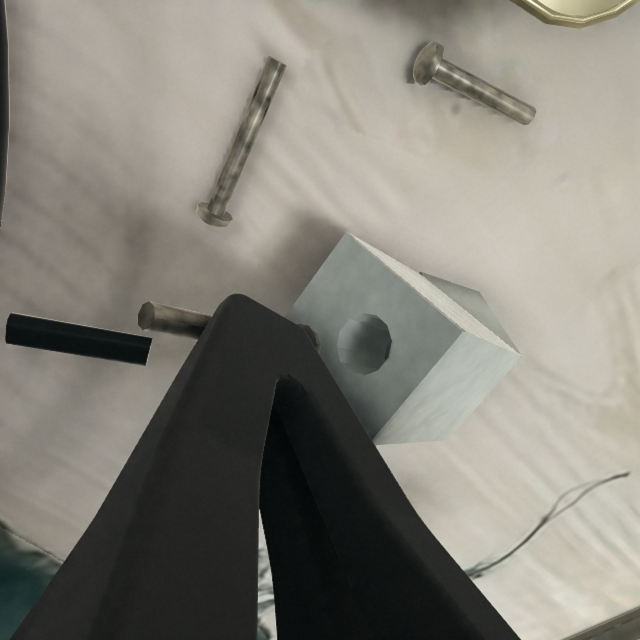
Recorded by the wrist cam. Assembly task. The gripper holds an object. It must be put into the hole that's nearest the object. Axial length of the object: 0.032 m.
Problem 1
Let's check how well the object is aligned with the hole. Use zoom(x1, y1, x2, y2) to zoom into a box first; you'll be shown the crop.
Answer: zoom(150, 100, 490, 440)
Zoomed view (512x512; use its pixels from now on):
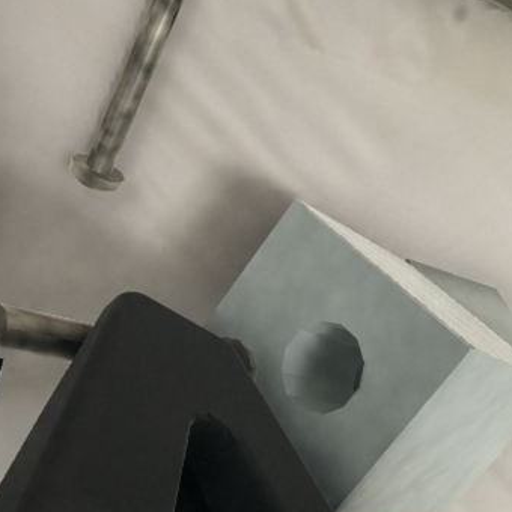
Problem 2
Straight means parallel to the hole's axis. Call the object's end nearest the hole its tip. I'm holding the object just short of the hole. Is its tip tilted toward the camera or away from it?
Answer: Toward the camera.
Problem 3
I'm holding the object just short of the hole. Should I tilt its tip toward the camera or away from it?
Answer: Away from the camera.
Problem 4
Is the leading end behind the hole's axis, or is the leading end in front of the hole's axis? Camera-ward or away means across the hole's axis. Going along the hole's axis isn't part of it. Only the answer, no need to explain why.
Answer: behind
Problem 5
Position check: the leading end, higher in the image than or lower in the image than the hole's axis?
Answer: lower
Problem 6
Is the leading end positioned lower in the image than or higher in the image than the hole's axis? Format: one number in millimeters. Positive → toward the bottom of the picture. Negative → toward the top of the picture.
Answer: +2.8
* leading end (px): [237, 373]
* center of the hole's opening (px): [321, 367]
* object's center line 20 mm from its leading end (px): [106, 347]
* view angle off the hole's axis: 30.4 degrees
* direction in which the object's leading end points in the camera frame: [0.61, 0.17, 0.77]
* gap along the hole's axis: 4.1 mm
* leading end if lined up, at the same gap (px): [302, 362]
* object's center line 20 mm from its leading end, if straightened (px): [116, 347]
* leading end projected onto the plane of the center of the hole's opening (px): [257, 377]
